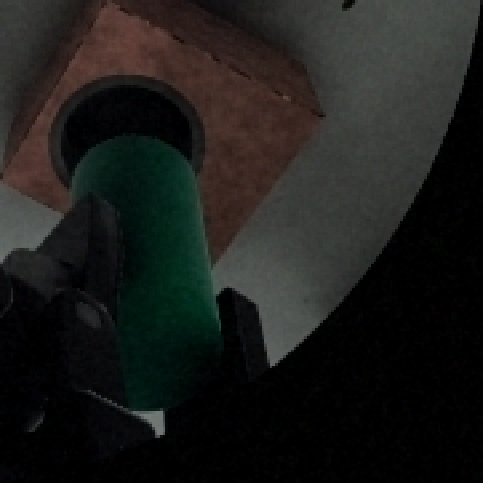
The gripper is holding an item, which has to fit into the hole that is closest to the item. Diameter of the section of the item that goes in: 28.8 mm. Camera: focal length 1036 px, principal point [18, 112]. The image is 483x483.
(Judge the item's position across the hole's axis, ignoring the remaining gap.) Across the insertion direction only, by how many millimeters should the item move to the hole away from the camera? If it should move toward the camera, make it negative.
+5.3 mm
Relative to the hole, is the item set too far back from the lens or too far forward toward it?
Too far forward toward the lens, 5.3 mm.
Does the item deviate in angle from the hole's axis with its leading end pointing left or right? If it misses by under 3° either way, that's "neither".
neither
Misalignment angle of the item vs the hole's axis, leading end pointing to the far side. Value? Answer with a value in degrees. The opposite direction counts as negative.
1.4
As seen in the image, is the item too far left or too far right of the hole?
Too far right
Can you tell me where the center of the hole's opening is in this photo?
[126, 146]
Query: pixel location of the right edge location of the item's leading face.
[197, 191]
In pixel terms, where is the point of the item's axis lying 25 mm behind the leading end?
[135, 247]
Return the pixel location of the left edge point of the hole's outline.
[60, 145]
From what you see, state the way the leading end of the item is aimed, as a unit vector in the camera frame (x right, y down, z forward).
[0.08, -0.40, 0.91]
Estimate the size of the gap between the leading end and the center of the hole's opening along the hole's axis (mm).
33.3
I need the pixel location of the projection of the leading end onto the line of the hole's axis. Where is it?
[125, 210]
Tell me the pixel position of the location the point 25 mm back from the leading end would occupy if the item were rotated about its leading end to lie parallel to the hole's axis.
[133, 249]
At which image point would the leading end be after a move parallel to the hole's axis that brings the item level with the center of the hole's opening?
[133, 128]
